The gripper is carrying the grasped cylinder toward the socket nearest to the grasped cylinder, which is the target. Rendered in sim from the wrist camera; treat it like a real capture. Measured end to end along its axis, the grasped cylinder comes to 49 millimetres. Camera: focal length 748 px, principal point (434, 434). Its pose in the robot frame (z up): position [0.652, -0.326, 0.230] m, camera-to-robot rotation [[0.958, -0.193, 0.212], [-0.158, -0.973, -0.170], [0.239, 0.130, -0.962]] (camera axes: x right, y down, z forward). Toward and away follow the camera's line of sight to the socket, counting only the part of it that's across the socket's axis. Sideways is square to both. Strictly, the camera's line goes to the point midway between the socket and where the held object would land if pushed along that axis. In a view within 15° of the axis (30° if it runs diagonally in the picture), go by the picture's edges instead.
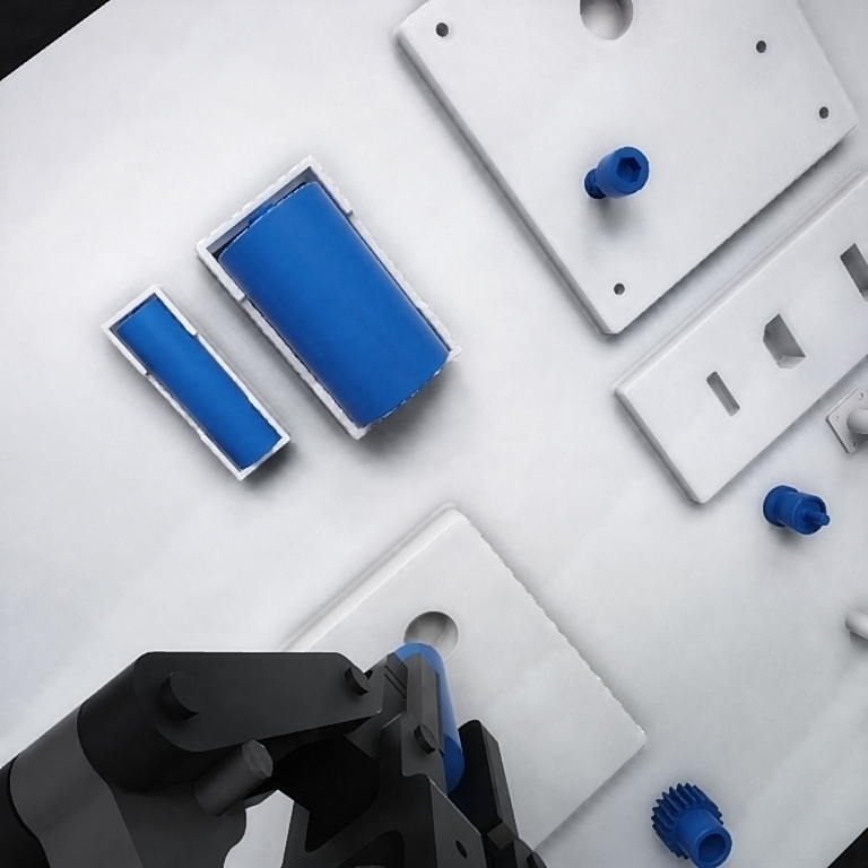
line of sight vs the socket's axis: 27 degrees
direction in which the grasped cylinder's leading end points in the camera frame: [-0.07, -0.10, 0.99]

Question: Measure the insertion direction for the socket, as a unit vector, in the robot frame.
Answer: [0.00, 0.00, -1.00]
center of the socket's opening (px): (431, 638)

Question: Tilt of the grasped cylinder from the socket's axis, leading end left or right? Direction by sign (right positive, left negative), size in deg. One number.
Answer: 8

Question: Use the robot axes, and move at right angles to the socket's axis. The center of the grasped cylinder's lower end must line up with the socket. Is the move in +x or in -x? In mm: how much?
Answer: +x, 9.3 mm

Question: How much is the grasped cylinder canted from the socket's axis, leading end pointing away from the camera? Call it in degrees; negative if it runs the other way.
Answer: 6
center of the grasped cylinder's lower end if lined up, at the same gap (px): (448, 666)
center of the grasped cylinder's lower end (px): (415, 670)
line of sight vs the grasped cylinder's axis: 23 degrees

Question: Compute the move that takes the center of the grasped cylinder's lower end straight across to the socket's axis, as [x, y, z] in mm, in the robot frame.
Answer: [9.3, -1.4, 0.0]
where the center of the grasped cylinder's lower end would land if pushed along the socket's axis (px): (401, 641)
